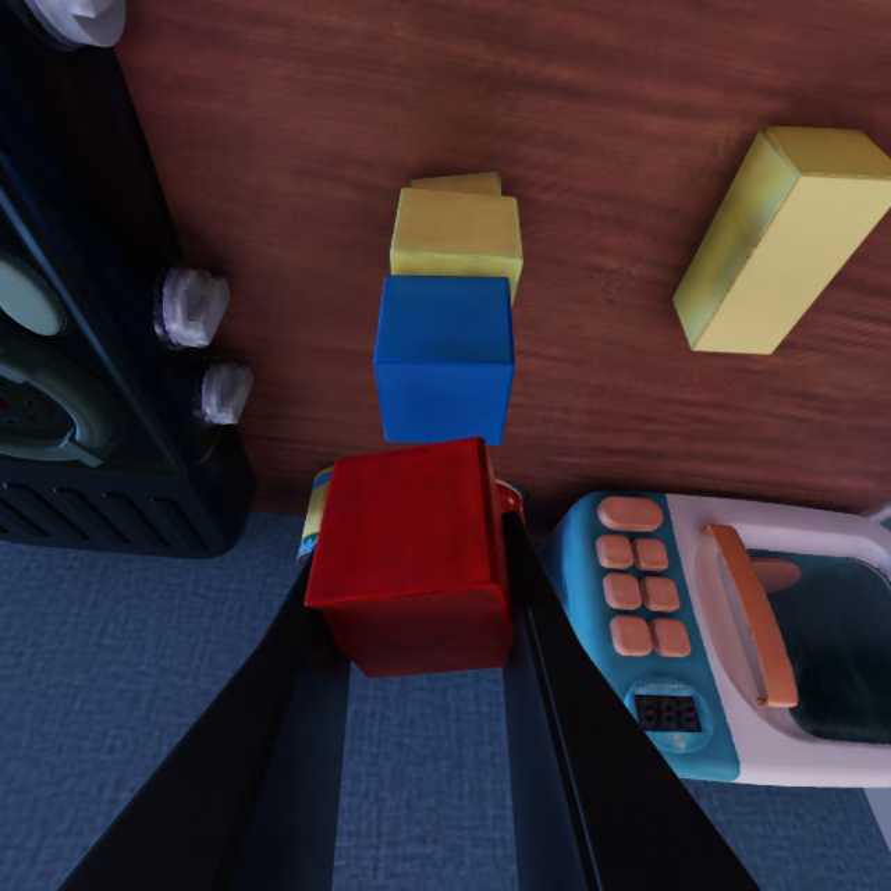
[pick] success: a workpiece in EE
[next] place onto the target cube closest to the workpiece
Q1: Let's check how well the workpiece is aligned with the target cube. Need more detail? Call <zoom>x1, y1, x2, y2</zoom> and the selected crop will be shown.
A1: <zoom>200, 310, 620, 730</zoom>
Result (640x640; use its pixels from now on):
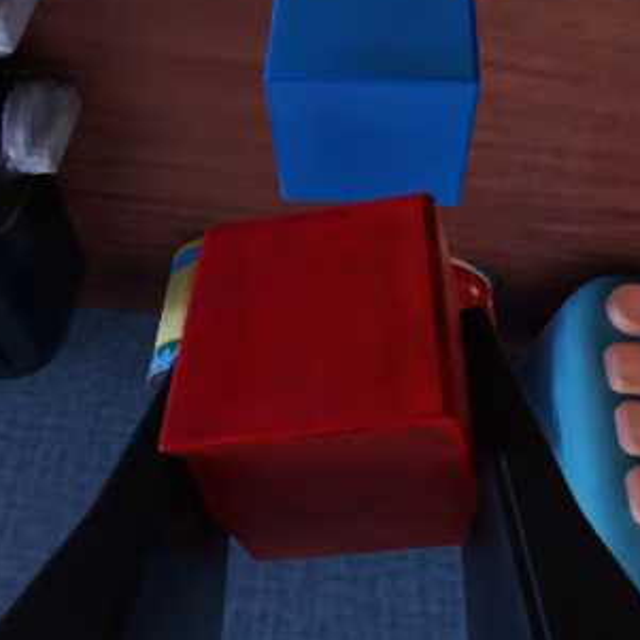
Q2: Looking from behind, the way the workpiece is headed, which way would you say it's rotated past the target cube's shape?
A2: Counterclockwise.
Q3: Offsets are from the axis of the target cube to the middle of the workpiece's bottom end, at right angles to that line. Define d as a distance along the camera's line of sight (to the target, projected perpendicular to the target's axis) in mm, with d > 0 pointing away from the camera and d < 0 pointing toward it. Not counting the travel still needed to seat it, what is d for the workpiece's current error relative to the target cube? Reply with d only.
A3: 3.2
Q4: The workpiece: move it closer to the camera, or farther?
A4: Closer
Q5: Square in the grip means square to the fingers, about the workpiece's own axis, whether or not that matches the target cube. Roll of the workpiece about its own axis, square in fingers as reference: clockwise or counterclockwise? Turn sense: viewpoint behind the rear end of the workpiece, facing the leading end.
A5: Counterclockwise
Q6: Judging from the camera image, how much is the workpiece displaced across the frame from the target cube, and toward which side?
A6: 2.7 mm toward the left
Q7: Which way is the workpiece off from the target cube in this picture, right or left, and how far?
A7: Left, 2.7 mm
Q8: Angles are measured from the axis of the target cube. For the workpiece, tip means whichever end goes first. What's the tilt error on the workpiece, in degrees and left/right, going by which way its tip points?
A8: 2° left
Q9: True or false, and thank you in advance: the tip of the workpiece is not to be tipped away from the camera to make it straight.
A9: True
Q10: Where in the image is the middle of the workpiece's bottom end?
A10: (344, 283)
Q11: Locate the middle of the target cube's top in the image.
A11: (371, 150)
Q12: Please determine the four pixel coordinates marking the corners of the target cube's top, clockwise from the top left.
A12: (259, 75), (484, 83), (460, 209), (281, 203)
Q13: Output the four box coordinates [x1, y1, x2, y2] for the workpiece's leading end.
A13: [199, 187, 468, 358]
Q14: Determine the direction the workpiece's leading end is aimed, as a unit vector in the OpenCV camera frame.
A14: [0.00, -0.71, 0.71]
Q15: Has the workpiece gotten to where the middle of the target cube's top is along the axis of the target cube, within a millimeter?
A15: No
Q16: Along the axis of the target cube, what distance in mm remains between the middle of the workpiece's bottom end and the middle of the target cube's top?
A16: 20.7 mm
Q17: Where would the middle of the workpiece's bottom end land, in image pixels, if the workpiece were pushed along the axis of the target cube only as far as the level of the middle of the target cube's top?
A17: (352, 162)
